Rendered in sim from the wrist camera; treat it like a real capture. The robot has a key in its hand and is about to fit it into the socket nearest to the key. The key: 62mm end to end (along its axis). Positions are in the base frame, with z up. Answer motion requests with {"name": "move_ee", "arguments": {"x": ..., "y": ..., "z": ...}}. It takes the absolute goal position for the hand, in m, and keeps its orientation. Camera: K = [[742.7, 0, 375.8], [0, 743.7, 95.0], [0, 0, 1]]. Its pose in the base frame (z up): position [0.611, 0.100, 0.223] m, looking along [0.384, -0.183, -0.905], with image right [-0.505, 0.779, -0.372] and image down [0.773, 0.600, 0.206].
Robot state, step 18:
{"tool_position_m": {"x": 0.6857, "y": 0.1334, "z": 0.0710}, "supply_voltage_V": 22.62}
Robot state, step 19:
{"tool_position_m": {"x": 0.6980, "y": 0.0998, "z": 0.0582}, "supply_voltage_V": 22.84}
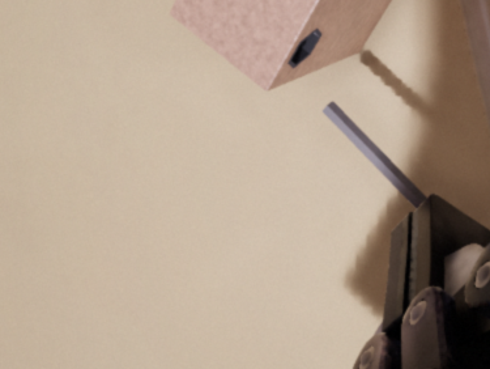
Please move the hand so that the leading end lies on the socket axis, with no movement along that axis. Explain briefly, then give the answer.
Now at {"x": 0.6980, "y": 0.0998, "z": 0.0582}
Move by {"x": -0.0122, "y": 0.0000, "z": 0.0074}
x: 0.6980 - 0.0122 = 0.6858
y: 0.0998 + 0.0000 = 0.0998
z: 0.0582 + 0.0074 = 0.0656
Answer: {"name": "move_ee", "arguments": {"x": 0.6858, "y": 0.0998, "z": 0.0656}}
